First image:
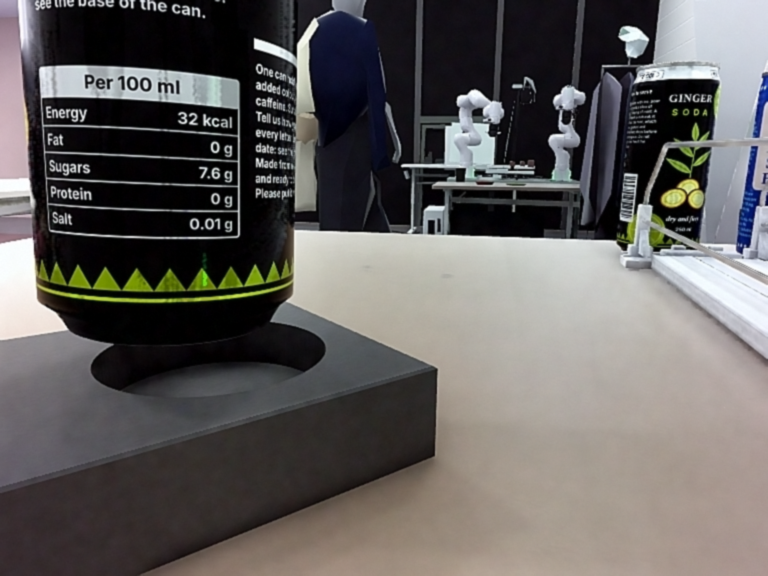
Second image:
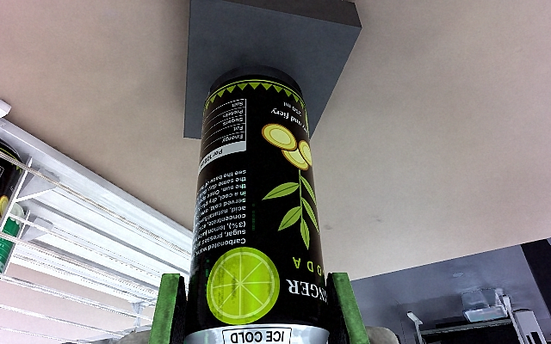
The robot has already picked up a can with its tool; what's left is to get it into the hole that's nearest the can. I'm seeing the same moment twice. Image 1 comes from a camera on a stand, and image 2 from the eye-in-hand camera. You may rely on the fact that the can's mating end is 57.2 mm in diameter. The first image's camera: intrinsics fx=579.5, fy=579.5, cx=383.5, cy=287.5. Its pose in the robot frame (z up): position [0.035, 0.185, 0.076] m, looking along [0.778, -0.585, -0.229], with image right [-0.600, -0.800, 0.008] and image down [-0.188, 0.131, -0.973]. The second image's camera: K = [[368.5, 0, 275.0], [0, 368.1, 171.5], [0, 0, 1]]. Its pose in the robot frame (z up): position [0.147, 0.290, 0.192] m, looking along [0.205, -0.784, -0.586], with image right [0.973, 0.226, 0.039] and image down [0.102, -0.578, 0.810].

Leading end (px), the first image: x=174, y=320
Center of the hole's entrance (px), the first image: x=214, y=351
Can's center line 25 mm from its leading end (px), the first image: x=172, y=218
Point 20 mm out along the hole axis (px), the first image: x=209, y=277
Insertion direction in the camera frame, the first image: [-0.01, 0.97, 0.23]
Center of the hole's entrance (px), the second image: x=255, y=103
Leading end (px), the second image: x=255, y=103
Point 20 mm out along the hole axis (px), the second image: x=255, y=127
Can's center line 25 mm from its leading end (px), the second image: x=255, y=137
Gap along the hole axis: 11 mm
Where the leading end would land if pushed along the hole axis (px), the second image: x=254, y=90
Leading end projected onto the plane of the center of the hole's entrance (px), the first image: x=178, y=362

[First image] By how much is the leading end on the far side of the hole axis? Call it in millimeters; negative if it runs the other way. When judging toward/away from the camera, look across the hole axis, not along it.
-5

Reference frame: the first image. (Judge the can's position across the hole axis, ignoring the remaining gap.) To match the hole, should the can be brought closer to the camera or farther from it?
Farther

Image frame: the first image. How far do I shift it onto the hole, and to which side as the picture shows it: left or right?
9 mm to the right

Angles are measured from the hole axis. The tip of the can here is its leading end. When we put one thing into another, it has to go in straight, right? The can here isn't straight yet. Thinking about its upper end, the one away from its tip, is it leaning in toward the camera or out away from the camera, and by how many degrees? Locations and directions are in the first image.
Out away from the camera, 2 degrees.
